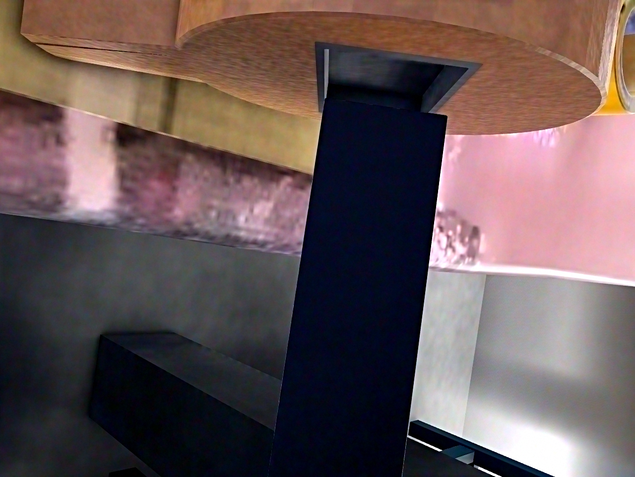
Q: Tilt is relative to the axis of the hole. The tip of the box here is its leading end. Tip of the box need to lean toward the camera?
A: Yes
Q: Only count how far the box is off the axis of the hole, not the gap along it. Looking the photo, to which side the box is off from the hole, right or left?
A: Left
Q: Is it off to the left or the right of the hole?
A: left
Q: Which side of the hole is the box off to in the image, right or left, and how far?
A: Left, 0.8 mm
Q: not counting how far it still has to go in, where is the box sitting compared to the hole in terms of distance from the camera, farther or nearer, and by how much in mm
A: farther, 6.1 mm
